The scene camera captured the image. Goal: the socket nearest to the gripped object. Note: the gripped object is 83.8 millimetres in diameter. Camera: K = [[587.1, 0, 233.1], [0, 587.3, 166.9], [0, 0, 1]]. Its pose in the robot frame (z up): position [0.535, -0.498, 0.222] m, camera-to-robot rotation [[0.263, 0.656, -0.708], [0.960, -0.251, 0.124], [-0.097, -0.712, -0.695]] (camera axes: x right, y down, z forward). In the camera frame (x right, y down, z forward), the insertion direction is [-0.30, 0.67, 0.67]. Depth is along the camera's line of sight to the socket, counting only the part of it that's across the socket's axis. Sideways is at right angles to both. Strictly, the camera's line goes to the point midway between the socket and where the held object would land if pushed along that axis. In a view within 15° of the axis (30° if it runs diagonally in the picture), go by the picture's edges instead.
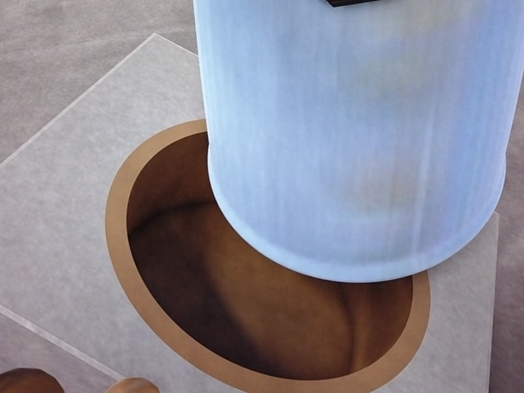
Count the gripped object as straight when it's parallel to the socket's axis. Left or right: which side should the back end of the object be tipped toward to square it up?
Right
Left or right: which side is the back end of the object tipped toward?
Left
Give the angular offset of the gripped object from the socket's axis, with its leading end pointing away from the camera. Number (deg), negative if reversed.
+23
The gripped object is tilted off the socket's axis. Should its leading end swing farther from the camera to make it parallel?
no
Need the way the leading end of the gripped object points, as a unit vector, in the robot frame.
[-0.19, 0.10, -0.98]
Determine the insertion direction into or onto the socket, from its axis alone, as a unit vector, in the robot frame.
[-0.12, -0.38, -0.92]
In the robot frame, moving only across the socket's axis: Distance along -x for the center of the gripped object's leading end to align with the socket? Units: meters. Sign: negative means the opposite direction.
-0.016
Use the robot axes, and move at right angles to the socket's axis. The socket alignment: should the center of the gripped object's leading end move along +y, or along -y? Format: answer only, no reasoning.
-y
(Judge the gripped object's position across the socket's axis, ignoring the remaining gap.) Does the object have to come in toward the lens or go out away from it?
in
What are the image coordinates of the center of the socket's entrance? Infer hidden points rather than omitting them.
(276, 234)
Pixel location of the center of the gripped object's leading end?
(350, 147)
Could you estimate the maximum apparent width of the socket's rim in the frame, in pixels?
307 px
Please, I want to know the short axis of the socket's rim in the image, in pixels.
224 px
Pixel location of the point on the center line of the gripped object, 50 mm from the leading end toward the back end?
(355, 18)
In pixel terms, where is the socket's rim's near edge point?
(204, 346)
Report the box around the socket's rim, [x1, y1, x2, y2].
[126, 129, 412, 380]
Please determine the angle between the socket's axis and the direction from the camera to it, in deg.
44°
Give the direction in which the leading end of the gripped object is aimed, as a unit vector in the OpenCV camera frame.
[0.14, 0.55, 0.83]
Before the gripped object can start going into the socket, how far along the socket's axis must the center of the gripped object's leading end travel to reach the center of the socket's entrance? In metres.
0.021 m
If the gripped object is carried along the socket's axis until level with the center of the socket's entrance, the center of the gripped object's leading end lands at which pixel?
(321, 193)
